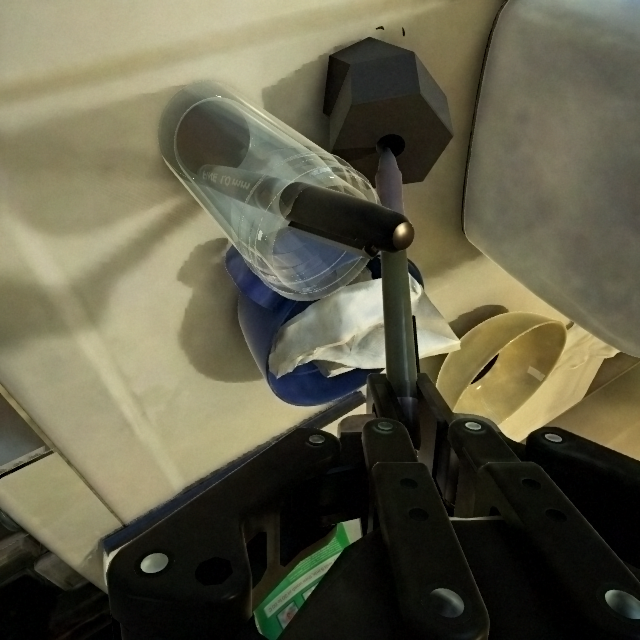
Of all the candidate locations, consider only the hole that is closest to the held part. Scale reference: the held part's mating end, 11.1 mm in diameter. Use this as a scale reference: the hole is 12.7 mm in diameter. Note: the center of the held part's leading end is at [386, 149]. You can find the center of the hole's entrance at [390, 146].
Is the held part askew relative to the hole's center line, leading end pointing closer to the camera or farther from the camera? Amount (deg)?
closer, 3.5°
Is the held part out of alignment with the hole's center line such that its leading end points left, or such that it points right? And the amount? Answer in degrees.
right, 0.8°
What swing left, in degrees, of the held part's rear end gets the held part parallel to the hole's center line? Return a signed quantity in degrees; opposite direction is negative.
-0.8
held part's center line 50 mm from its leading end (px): [392, 241]
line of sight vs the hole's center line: 39.4°
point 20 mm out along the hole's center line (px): [393, 178]
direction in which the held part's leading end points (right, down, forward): [0.02, -0.89, 0.46]
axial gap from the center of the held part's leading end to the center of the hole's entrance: 2 mm
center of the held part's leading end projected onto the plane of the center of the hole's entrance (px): [386, 146]
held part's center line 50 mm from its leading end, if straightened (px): [394, 236]
